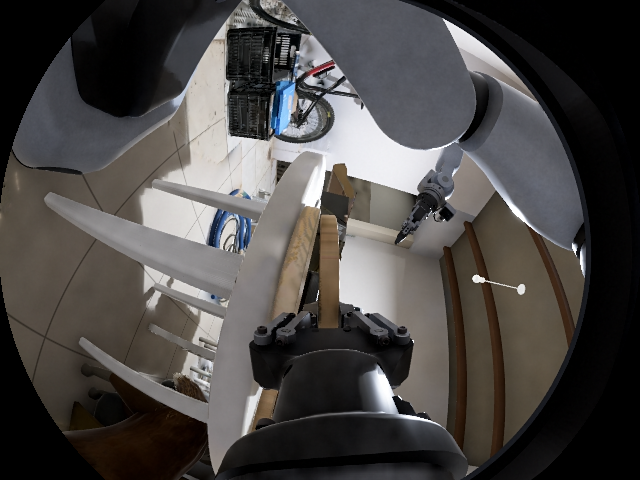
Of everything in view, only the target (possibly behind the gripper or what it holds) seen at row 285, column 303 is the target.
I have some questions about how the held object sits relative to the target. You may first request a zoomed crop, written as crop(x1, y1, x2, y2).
crop(130, 150, 460, 480)
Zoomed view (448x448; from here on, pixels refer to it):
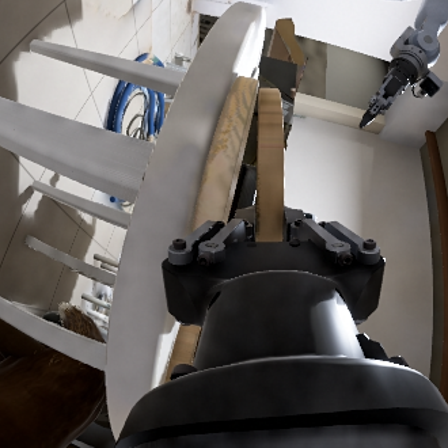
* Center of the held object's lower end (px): (256, 190)
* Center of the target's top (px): (234, 183)
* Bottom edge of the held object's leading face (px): (254, 287)
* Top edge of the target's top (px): (258, 86)
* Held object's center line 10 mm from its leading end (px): (266, 190)
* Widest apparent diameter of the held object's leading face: 204 px
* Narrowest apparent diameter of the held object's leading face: 3 px
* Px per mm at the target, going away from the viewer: 0.0
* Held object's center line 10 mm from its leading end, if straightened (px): (266, 192)
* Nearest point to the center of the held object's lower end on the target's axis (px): (257, 189)
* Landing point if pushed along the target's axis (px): (234, 185)
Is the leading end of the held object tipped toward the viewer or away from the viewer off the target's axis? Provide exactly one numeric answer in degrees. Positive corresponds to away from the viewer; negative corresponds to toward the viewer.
+3.4
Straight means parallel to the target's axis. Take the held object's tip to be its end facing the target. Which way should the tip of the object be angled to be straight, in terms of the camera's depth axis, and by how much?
Toward the camera, 3.4°
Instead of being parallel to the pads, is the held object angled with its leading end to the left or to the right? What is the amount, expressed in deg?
89.9° left
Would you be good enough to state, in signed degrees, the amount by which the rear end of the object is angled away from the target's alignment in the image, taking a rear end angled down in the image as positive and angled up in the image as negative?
-11.9°
